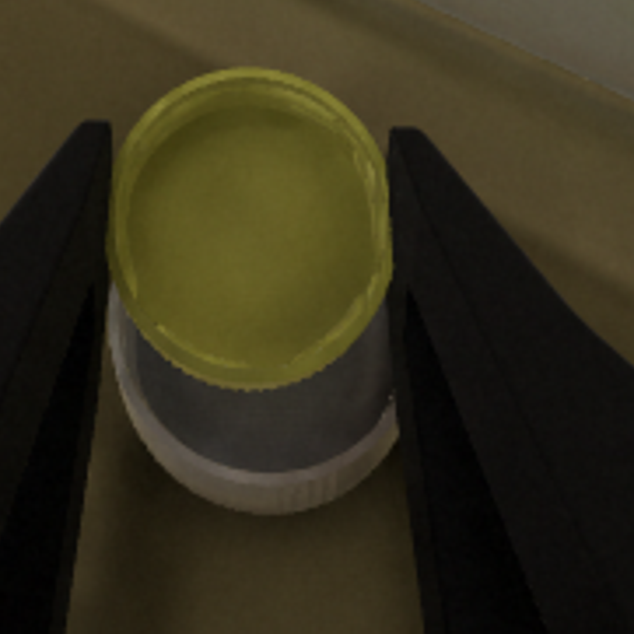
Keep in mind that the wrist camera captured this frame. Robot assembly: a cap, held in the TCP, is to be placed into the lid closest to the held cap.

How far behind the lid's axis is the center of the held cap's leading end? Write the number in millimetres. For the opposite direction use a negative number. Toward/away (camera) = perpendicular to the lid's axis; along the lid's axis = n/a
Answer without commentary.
-3.4
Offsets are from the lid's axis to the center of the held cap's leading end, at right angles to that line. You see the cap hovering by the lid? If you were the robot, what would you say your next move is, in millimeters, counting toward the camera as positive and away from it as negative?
-3.4 mm
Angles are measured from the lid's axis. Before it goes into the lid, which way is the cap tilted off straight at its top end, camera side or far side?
Camera side
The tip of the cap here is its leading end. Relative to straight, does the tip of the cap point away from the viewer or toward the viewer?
away
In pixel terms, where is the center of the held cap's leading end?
[248, 234]
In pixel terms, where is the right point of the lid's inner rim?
[416, 301]
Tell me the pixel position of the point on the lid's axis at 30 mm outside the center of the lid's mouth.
[265, 174]
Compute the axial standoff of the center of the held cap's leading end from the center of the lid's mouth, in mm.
23.7
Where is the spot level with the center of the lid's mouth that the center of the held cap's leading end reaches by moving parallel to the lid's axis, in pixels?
[251, 329]
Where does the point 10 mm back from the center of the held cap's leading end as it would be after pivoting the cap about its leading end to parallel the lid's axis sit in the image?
[247, 186]
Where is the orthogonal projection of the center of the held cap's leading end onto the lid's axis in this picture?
[265, 204]
